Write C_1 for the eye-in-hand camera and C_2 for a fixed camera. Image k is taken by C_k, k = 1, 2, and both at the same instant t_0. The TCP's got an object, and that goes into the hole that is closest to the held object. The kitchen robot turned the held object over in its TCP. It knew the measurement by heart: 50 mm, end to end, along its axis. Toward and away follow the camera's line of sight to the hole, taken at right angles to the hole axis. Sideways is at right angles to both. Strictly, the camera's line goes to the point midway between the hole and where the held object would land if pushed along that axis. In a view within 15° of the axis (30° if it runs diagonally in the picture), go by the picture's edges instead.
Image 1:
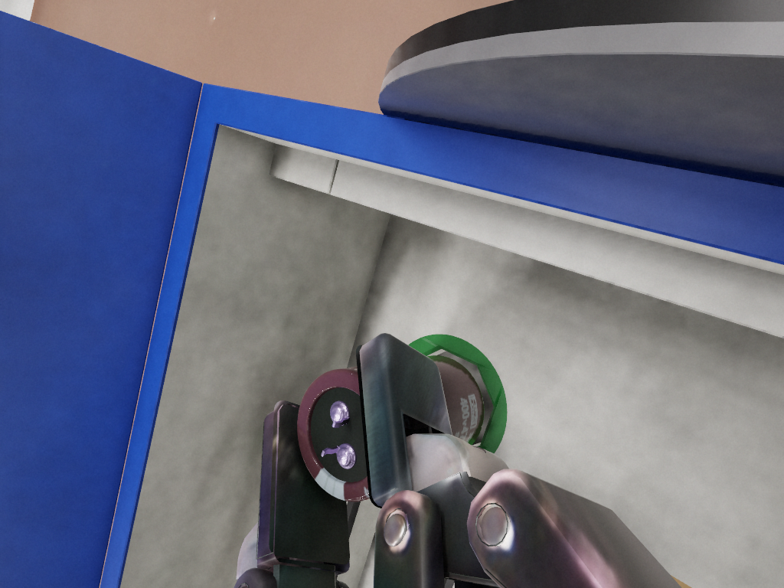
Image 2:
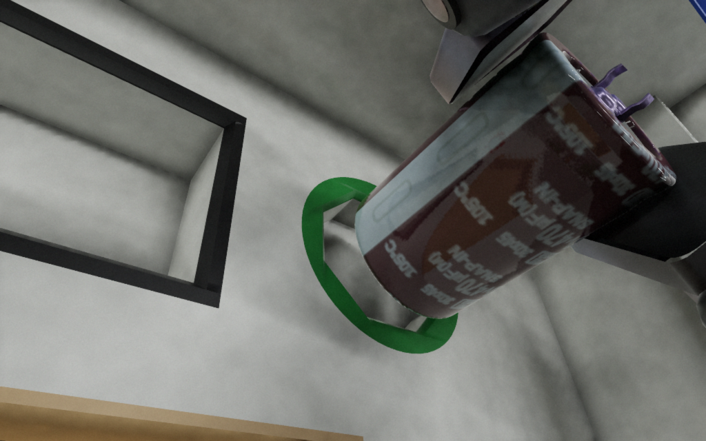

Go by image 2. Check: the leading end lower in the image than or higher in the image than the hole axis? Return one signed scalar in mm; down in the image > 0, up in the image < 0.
2.6

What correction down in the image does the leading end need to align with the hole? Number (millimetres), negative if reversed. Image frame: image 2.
-2.6
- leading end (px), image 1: [440, 404]
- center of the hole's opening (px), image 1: [441, 403]
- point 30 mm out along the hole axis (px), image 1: [386, 421]
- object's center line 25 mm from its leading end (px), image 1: [393, 419]
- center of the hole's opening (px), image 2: [386, 256]
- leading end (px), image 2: [408, 255]
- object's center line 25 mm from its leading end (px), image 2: [501, 184]
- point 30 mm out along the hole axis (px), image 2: [492, 173]
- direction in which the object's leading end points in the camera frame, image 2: [-0.60, 0.55, 0.57]
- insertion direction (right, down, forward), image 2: [-0.60, 0.55, 0.59]
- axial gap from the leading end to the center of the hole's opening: 4.9 mm
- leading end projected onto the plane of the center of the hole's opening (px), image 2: [393, 266]
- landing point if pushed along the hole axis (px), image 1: [448, 402]

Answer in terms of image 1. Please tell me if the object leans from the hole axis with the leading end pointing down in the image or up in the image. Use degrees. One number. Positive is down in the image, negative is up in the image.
1

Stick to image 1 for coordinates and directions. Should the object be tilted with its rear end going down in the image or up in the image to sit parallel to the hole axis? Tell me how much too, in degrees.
1 deg down
